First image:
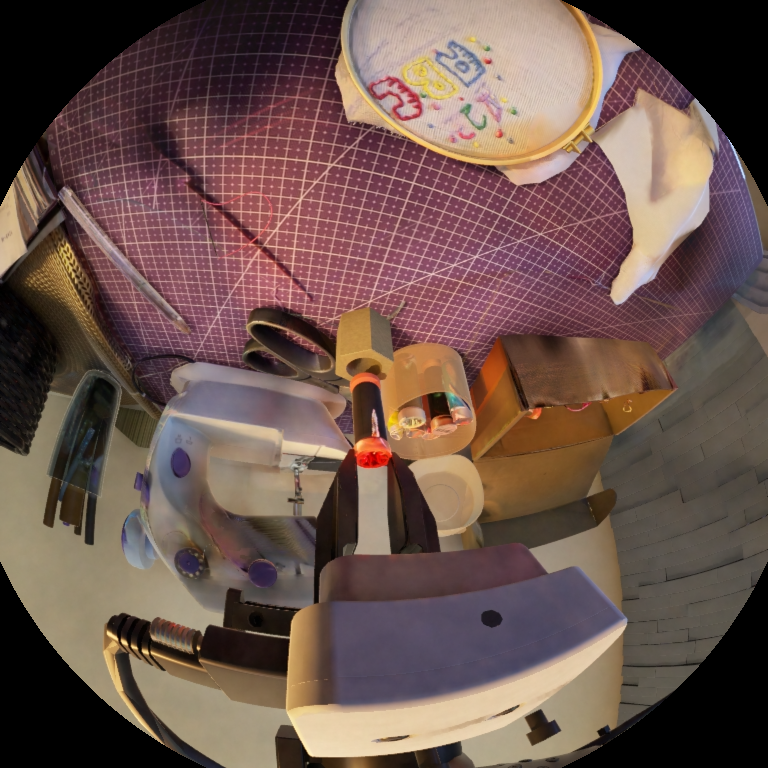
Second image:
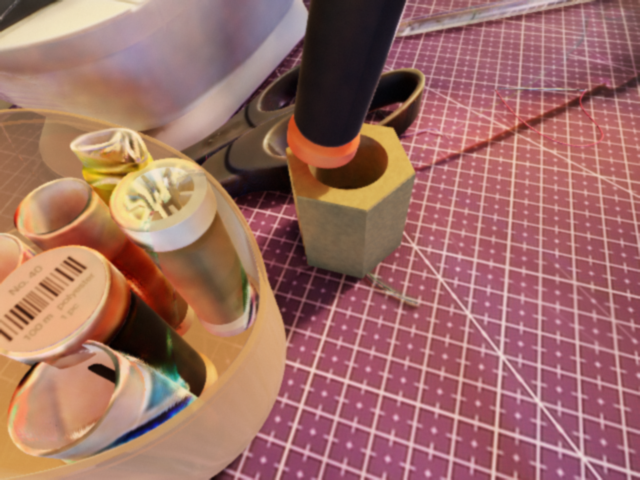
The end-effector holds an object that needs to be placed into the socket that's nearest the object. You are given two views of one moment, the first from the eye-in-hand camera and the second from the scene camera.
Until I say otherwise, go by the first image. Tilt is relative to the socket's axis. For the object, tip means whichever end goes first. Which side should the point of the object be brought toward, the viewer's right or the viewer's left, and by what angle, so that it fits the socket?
The viewer's right, 2°
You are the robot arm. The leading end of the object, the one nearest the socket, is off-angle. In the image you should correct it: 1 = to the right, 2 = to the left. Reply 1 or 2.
1
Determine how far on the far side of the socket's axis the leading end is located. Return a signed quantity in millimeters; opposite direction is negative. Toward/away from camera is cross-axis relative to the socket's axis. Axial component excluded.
7
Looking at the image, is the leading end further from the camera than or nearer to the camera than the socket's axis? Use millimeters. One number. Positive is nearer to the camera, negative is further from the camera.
-7
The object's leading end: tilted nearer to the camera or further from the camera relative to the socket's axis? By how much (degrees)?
Further, 14 degrees
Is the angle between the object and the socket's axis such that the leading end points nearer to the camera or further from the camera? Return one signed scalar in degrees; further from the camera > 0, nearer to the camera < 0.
14
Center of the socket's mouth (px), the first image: (364, 368)
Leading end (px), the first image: (365, 383)
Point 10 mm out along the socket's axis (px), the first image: (364, 382)
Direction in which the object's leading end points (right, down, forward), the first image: [-0.11, -0.69, 0.72]
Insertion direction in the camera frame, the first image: [-0.07, -0.84, 0.53]
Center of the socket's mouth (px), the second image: (347, 159)
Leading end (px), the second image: (322, 141)
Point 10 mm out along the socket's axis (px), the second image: (347, 130)
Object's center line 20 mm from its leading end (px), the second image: (338, 75)
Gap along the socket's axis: 7 mm
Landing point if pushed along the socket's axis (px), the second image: (323, 160)
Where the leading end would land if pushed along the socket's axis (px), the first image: (364, 374)
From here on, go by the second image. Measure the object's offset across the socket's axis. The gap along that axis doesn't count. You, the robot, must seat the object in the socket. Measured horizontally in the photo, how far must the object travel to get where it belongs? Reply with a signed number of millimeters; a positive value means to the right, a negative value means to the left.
+7 mm
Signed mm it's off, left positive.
7 mm
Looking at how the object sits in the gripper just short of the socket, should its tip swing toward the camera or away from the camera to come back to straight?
Its tip should swing 3° toward the camera.
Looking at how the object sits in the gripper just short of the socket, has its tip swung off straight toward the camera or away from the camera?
Its tip has swung 3° away from the camera.
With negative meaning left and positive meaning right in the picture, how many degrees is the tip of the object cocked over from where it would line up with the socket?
-14°
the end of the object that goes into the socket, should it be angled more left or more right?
right
